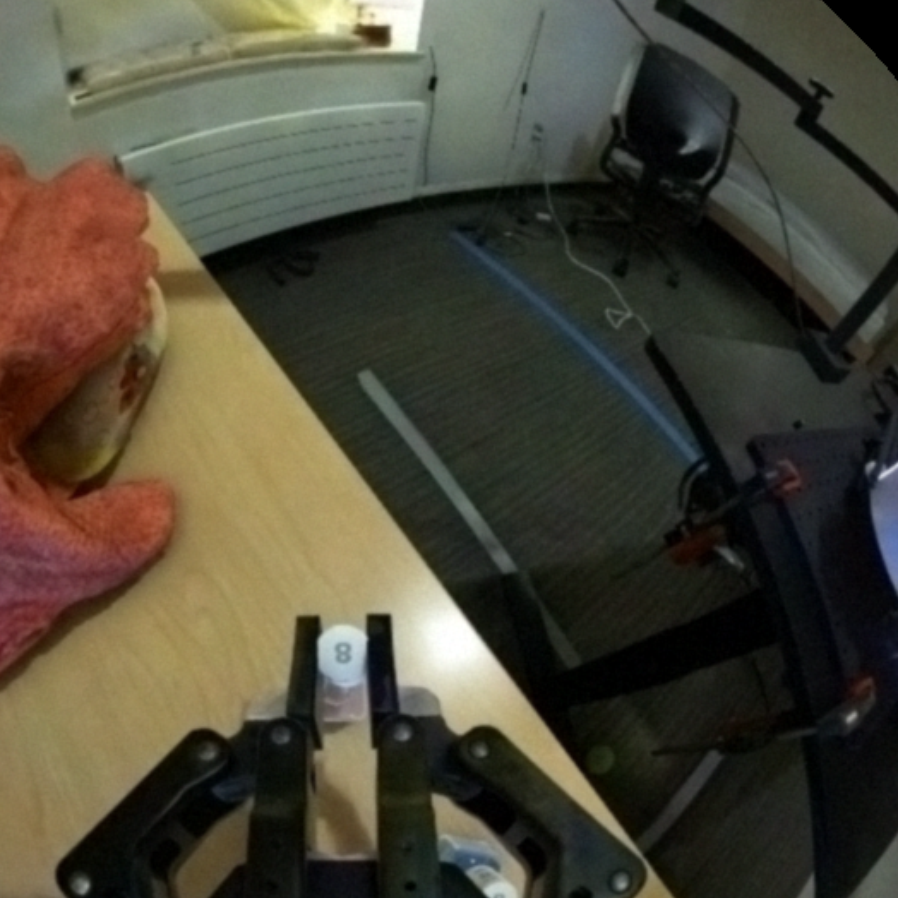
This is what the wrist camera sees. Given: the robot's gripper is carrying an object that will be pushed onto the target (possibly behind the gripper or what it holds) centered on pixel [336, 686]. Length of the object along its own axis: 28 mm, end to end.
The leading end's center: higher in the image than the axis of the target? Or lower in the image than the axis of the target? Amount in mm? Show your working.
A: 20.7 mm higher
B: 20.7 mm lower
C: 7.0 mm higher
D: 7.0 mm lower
Leading end at (346, 661), target at (336, 686)
Gap along the axis ≈ 24.1 mm
Pushed straight on, it lands at (344, 669)
Its miss has a component of 17.3 px toward the top of the picture
Scale that way ≈ 2.46 px/mm
Offset = 17.3 / 2.46 = 7.0 mm
=> C
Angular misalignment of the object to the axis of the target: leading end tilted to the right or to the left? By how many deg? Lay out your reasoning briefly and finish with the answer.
Leading end at (346, 661)
20 mm back along its center line: (344, 655)
If it were straight, that would be at (348, 653)
The difference has a component of 4.1 px to the left
At about 3.27 px/mm, that's 4.1 / 3.27 = 1.3 mm
Its back end leans asin(1.3 / 20) = 4° that way, so its leading end points to the right
=> 4° right
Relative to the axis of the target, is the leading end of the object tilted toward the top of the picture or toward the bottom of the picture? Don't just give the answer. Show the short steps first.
Leading end at (346, 661)
20 mm back along its center line: (344, 655)
If it were straight, that would be at (348, 653)
The difference has a component of 2.5 px toward the bottom of the picture
At about 3.18 px/mm, that's 2.5 / 3.18 = 0.8 mm
Its back end leans asin(0.8 / 20) = 2° that way, so its leading end points toward the top of the picture
=> up
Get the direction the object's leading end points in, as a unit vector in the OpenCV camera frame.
[-0.02, 0.43, 0.90]
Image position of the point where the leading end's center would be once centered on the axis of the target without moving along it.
(336, 681)
